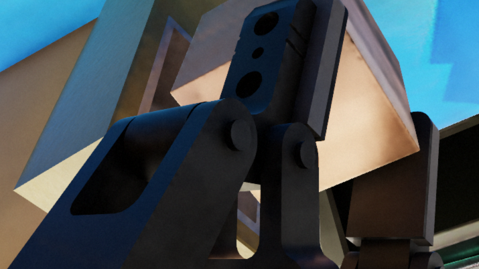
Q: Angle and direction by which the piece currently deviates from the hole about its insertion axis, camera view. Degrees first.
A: 8.0° clockwise
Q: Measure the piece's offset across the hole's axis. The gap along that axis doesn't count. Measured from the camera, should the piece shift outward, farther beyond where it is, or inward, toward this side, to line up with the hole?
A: Outward
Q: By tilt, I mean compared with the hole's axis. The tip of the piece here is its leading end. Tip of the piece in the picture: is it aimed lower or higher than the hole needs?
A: higher
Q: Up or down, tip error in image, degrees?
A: Up 2.5°
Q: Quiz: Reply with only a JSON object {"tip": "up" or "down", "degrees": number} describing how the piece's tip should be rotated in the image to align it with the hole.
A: {"tip": "down", "degrees": 2.5}
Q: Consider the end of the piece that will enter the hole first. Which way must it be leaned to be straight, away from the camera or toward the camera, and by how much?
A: Away from the camera, 4.6°
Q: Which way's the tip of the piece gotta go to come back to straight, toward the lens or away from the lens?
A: Away
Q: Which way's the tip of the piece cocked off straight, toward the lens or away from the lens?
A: Toward
